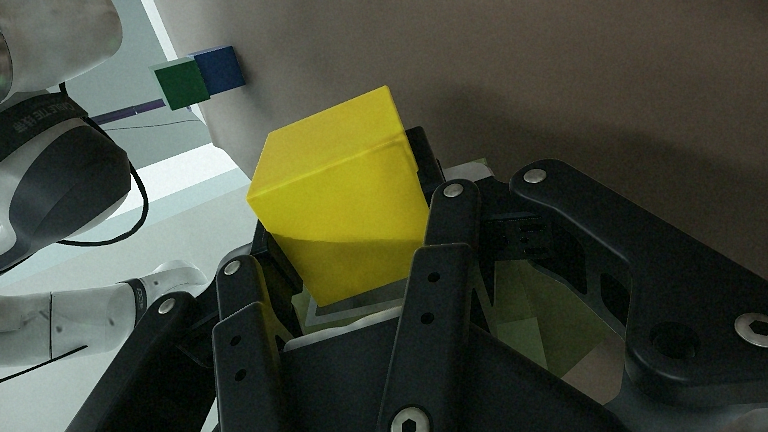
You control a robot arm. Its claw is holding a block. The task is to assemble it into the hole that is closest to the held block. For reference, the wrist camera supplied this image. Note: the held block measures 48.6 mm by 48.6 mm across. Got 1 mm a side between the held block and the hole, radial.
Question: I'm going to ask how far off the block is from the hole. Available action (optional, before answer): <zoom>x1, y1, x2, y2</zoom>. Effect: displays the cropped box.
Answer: <zoom>220, 70, 510, 360</zoom>
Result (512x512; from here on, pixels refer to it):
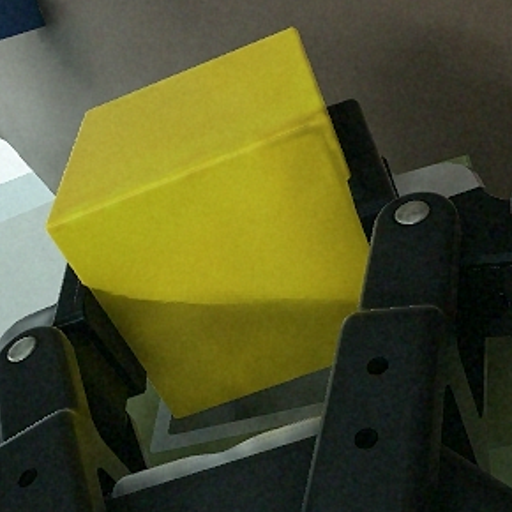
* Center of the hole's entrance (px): [286, 321]
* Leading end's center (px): [279, 305]
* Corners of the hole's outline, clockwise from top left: [198, 276], [386, 224], [407, 383], [167, 436]
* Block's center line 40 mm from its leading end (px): [204, 152]
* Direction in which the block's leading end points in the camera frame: [0.35, 0.76, 0.55]
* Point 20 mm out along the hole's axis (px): [252, 255]
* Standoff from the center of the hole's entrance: 5.3 mm
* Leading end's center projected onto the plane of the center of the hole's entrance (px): [288, 321]
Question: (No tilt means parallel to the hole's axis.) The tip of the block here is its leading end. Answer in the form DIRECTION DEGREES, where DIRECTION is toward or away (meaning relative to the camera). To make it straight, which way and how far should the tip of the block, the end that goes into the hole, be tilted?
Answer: away 3
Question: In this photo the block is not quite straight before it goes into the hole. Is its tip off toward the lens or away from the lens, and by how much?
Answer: Toward the lens, 3°
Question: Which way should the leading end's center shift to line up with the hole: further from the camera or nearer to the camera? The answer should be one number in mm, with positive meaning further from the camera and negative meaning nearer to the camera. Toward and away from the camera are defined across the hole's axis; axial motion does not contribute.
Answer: 0.5
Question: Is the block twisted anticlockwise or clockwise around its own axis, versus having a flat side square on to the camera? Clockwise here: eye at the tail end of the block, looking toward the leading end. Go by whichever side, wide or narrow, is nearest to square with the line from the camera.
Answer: Clockwise
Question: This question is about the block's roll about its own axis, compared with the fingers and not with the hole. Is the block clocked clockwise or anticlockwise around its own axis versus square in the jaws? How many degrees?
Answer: Anticlockwise, 2 degrees
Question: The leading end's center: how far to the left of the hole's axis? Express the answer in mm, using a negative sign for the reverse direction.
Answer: -0.4
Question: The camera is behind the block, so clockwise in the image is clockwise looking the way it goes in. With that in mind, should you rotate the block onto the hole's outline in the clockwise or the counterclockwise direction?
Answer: Rotate it in the clockwise direction.
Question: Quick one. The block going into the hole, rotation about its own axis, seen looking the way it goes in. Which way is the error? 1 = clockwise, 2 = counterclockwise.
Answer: 2
